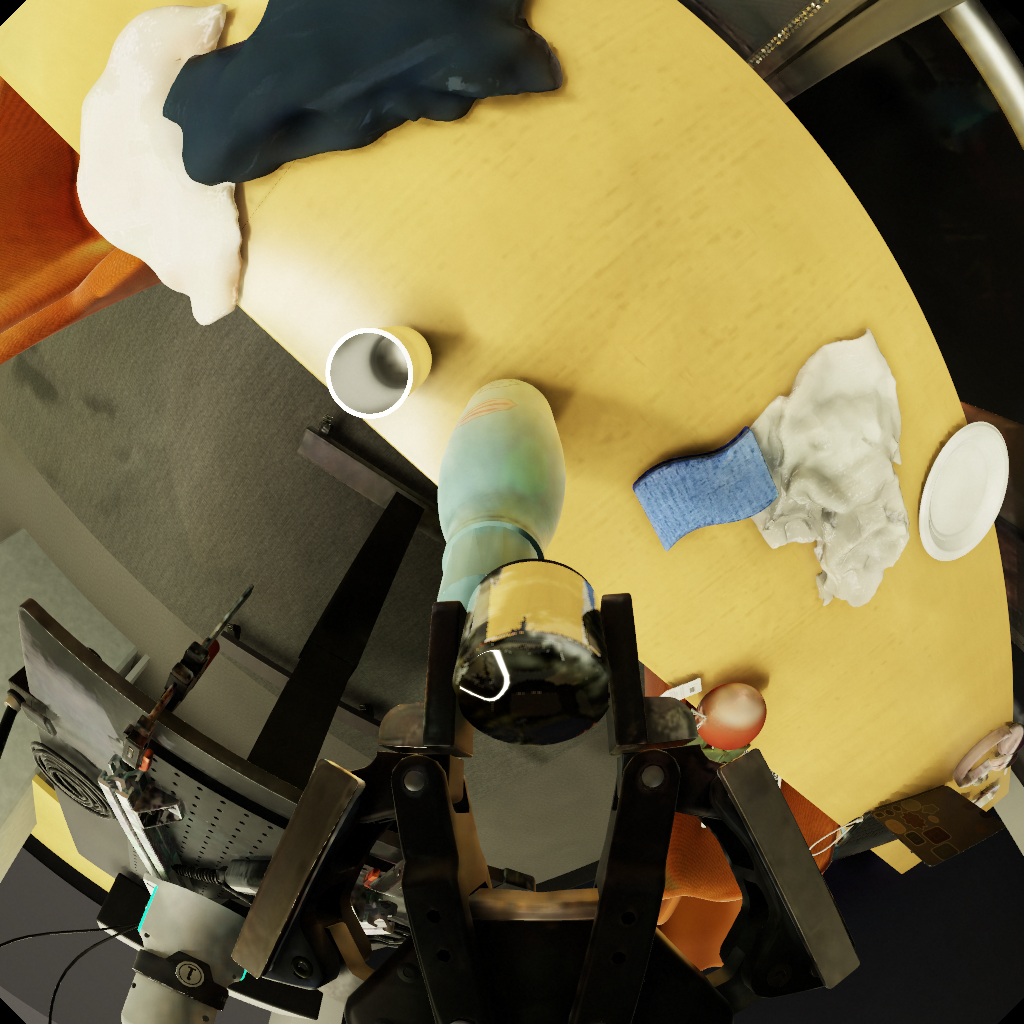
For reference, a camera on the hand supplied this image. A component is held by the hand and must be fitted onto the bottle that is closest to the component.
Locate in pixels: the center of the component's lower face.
(534, 613)
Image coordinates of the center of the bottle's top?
(489, 620)
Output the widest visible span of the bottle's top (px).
110 px
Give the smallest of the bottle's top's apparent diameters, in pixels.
87 px
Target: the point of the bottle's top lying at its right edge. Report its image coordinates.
(544, 622)
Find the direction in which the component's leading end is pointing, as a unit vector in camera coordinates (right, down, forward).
[0.04, -0.42, 0.91]
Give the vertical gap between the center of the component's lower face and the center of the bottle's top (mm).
2.5 mm
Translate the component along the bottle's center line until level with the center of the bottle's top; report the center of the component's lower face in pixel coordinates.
(534, 608)
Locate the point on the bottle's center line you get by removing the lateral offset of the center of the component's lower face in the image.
(488, 626)
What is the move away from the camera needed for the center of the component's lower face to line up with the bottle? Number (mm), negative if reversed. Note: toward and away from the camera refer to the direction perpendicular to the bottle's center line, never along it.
5.0
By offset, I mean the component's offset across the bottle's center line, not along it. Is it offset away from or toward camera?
Toward
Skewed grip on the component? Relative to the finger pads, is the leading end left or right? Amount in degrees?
left, 2°
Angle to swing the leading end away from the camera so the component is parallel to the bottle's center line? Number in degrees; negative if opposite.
1
